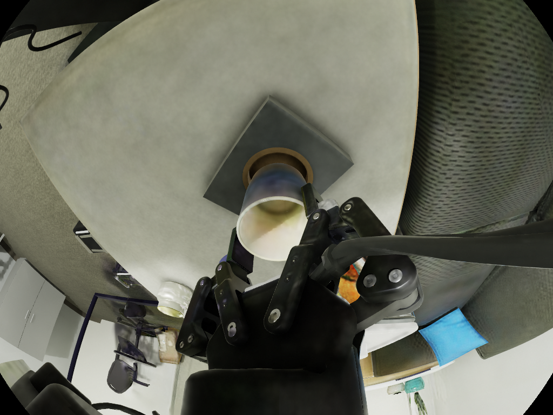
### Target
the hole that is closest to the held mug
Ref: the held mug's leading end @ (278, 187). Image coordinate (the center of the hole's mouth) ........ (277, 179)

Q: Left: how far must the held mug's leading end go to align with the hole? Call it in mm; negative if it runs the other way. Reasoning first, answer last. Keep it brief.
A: Leading end at (278, 187), hole at (277, 179)
Gap along the axis ≈ 14.4 mm
Pushed straight in, it lands at (278, 179)
Its miss has a component of 0.3 px right
Scale that way ≈ 0.98 px/mm
Offset = 0.3 / 0.98 = 0.3 mm
Final answer: 0.3
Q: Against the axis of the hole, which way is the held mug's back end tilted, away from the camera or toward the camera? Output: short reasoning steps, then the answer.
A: Leading end at (278, 187)
50 mm back along its center line: (278, 219)
If it were straight, that would be at (277, 225)
The difference has a component of 5.6 px toward the camera
At about 0.88 px/mm, that's 5.6 / 0.88 = 6.4 mm
Its back end leans asin(6.4 / 50) = 7° that way, so its leading end points away from the camera
Final answer: Toward
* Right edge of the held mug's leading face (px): (305, 188)
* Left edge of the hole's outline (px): (247, 178)
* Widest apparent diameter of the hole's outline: 60 px
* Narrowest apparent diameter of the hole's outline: 49 px
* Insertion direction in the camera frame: [0.01, -0.67, 0.74]
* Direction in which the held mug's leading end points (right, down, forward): [0.00, -0.57, 0.82]
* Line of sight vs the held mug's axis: 30°
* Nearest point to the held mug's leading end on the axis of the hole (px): (277, 187)
